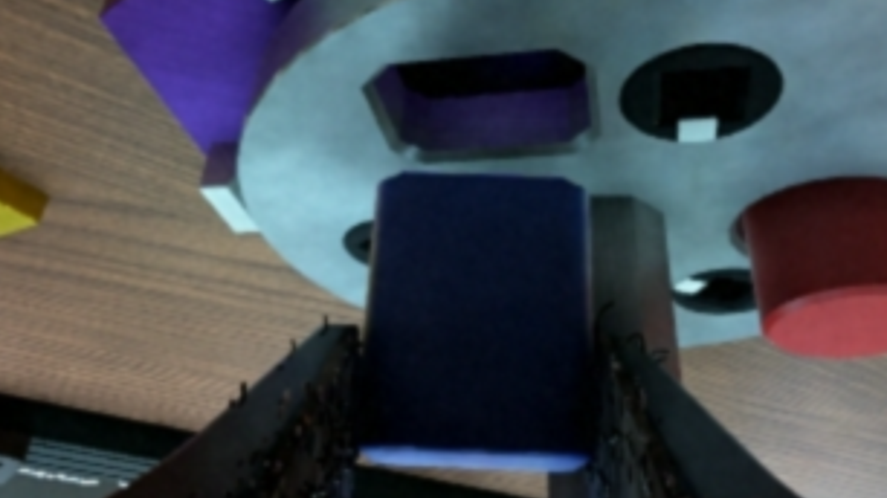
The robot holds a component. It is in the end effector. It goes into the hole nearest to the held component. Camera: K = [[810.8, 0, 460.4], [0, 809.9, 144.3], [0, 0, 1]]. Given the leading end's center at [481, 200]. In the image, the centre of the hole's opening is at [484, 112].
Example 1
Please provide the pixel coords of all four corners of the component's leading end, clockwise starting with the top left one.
[374, 166], [591, 174], [573, 228], [388, 221]
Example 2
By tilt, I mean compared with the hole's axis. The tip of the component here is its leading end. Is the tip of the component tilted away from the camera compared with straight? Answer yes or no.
no
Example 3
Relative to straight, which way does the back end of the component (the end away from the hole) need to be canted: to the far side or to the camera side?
Camera side
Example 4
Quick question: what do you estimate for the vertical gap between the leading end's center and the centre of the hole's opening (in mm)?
10.2 mm
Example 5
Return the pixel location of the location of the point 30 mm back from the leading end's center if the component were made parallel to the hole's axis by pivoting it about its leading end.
[472, 436]
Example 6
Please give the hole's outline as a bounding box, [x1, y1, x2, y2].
[367, 52, 597, 161]
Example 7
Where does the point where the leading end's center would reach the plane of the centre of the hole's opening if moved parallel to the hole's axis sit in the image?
[484, 136]
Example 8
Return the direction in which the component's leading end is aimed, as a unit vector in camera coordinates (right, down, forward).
[0.04, -0.90, 0.43]
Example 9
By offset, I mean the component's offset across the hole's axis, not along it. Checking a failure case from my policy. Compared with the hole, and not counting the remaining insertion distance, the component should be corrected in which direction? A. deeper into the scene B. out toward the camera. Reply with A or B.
B
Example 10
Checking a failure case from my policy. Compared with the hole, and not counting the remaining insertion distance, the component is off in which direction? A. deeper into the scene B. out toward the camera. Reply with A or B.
A
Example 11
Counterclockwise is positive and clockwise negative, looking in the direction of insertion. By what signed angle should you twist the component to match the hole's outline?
+11°
